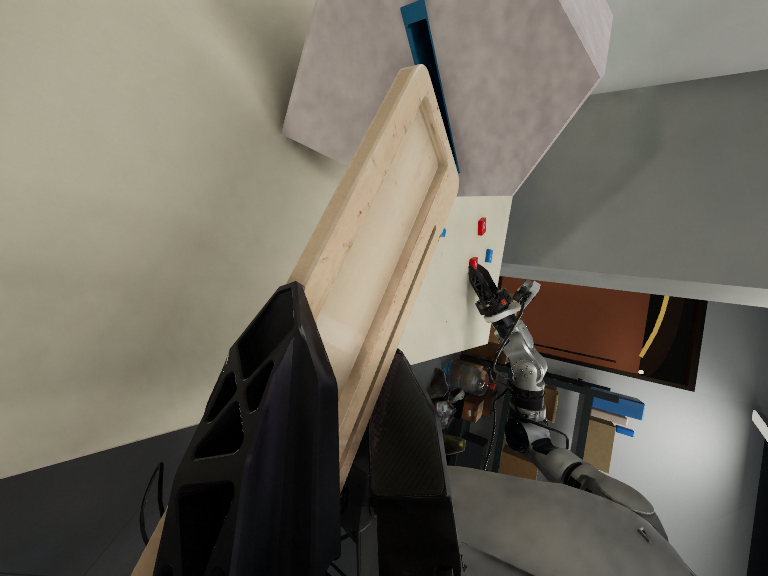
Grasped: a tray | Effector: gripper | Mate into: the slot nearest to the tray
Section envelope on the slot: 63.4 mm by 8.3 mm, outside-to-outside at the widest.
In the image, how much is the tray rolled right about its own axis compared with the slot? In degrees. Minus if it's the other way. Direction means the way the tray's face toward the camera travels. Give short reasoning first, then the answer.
Across its leading end, its midline runs from (429, 133) to (446, 131)
Matched to the slot, that would run from (429, 133) to (446, 131)
So it's rolled about 0°
Answer: 0
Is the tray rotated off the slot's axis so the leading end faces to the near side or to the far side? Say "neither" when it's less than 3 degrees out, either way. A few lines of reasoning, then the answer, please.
If it were straight, the tray would be seen about 38° from end-on
It's seen about 45° from end-on
Its back end leans 45 - 38 = 7° to the far side, so its leading end points to the near side
Answer: near side
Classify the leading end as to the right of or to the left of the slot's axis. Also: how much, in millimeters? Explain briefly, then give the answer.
Leading end at (438, 132), slot at (435, 106)
Gap along the axis ≈ 15.7 mm
Pushed straight in, it lands at (448, 111)
Its miss has a component of 13.6 px right
Scale that way ≈ 2.21 px/mm
Offset = 13.6 / 2.21 = 6.2 mm
Answer: 6.2 mm right
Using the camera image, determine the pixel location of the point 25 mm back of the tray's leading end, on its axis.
(418, 177)
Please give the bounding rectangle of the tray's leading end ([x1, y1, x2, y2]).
[407, 62, 460, 180]
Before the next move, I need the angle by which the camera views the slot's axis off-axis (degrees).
34
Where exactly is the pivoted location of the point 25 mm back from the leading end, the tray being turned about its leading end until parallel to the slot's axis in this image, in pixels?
(419, 171)
